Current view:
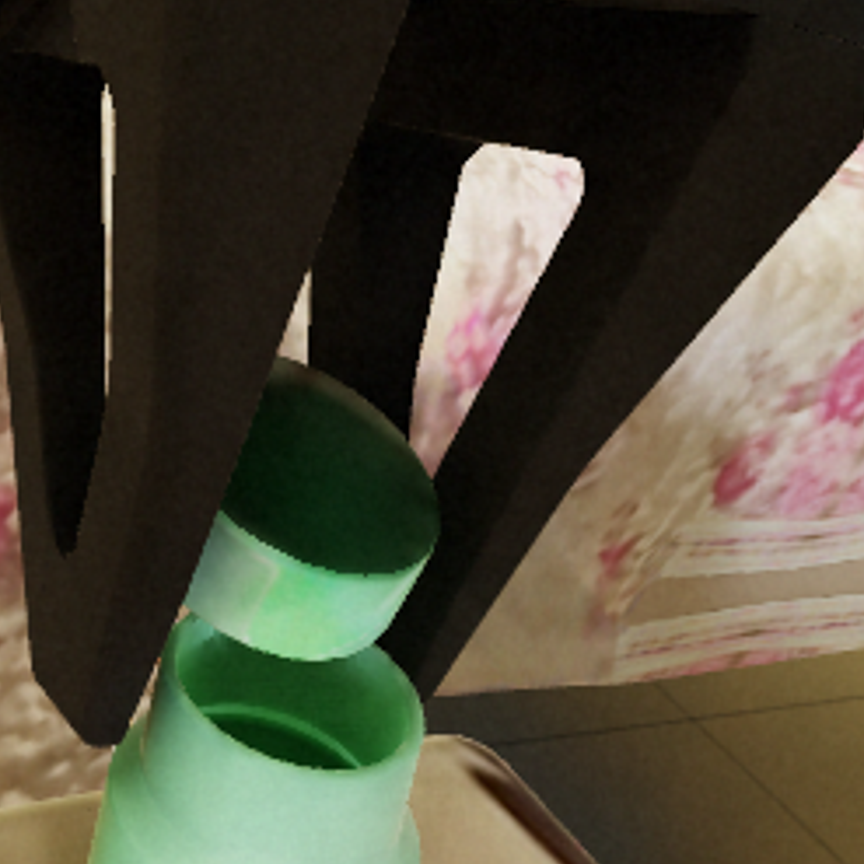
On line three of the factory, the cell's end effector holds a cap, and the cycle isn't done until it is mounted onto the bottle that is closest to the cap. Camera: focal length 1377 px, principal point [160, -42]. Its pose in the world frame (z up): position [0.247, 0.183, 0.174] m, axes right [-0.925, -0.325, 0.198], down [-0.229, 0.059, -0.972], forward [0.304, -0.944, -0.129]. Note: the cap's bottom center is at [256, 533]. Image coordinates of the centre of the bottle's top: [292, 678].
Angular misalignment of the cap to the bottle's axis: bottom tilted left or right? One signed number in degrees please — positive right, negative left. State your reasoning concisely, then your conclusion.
Bottom at [256, 533]
10 mm back along its center line: [297, 456]
If it were straight, that would be at [277, 439]
The difference has a component of 23.4 px right
At about 10.49 px/mm, that's 23.4 / 10.49 = 2.2 mm
Its top leans asin(2.2 / 10) = 13° that way, so its bottom points left
Answer: -13
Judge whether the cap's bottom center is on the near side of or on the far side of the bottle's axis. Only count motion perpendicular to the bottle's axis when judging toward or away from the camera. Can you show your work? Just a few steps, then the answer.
Bottom at [256, 533], bottle at [292, 678]
Gap along the axis ≈ 8.3 mm
Pushed straight on, it lands at [239, 609]
Its miss has a component of 49.9 px to the far side
Scale that way ≈ 6.12 px/mm
Offset = 49.9 / 6.12 = 8.2 mm
Answer: Far side
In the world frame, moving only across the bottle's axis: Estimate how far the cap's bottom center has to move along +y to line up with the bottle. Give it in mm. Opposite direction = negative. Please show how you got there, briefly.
Move right ≈ 6.4 mm, along [-0.99, -0.13, 0.00]
Move to the far side ≈ -8.1 mm, along [0.13, -0.99, 0.00]
y: 6.4 × -0.13 + -8.1 × -0.99 = 7.2 mm
Answer: 7.2
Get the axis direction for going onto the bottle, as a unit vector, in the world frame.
[0.00, 0.00, -1.00]
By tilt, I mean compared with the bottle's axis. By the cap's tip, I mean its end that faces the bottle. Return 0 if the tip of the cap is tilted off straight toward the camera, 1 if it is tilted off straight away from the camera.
1
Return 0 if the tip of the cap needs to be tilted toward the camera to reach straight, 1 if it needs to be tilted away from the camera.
0
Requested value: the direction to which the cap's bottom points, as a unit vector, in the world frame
[0.24, -0.14, -0.96]
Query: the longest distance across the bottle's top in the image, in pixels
279
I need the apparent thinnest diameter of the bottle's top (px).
162
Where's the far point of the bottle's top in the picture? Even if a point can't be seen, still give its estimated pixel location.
[306, 604]
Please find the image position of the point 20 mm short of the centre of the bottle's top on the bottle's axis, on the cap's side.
[339, 479]
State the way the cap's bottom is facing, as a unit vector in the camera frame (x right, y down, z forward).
[-0.37, 0.87, 0.33]
